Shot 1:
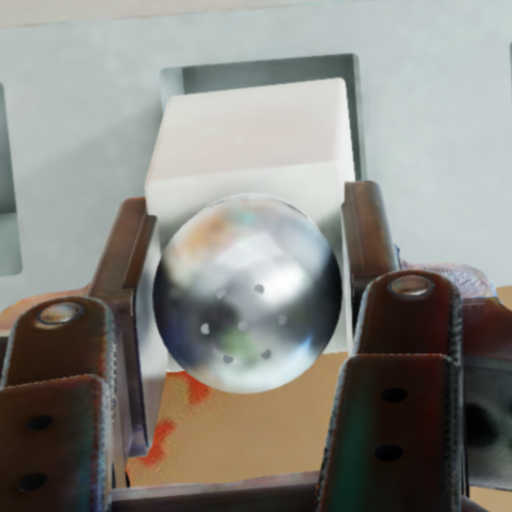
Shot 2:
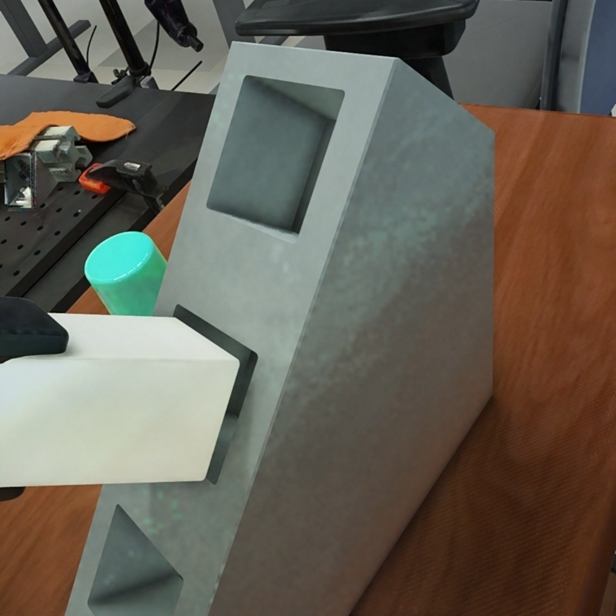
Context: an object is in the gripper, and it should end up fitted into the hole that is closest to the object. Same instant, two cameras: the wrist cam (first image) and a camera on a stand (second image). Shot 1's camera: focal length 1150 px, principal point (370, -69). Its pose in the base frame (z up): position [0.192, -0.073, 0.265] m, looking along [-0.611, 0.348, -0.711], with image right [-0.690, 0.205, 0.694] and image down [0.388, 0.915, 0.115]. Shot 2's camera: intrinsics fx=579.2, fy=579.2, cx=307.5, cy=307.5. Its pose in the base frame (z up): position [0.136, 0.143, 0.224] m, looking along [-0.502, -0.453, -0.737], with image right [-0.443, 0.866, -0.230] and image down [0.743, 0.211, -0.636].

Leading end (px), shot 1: (265, 173)
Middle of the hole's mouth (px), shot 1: (266, 157)
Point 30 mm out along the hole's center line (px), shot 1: (261, 210)
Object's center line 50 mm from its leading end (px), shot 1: (253, 253)
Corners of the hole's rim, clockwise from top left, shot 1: (158, 68), (358, 52), (371, 243), (175, 261)
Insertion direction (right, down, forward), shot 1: [-0.06, -0.11, 0.99]
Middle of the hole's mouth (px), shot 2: (195, 389)
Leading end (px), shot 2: (189, 394)
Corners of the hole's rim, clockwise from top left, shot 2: (176, 302), (259, 354), (215, 486), (142, 418)
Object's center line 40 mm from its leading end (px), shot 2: (45, 394)
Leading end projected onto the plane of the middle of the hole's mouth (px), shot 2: (199, 394)
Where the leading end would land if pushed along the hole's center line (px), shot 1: (266, 168)

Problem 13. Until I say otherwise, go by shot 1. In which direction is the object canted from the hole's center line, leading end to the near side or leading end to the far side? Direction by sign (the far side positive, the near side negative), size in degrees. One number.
+4

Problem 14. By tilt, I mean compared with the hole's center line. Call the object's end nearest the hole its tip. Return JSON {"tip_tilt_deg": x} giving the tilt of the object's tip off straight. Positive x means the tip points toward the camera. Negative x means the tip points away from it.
{"tip_tilt_deg": -4}

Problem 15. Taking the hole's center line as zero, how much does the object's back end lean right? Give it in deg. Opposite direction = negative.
-1

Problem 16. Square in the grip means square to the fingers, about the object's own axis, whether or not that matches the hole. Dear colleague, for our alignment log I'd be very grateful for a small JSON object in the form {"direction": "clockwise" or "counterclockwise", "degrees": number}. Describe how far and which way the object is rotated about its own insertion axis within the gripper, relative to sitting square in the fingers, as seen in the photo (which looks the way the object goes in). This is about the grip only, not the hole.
{"direction": "counterclockwise", "degrees": 2}

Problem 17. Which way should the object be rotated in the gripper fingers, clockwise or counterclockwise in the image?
Clockwise

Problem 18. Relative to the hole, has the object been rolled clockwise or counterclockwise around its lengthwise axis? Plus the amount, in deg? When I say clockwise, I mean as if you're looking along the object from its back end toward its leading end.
Counterclockwise, 2°

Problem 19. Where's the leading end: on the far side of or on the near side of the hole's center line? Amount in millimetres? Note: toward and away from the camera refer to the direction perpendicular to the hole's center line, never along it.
Far side, 2.3 mm
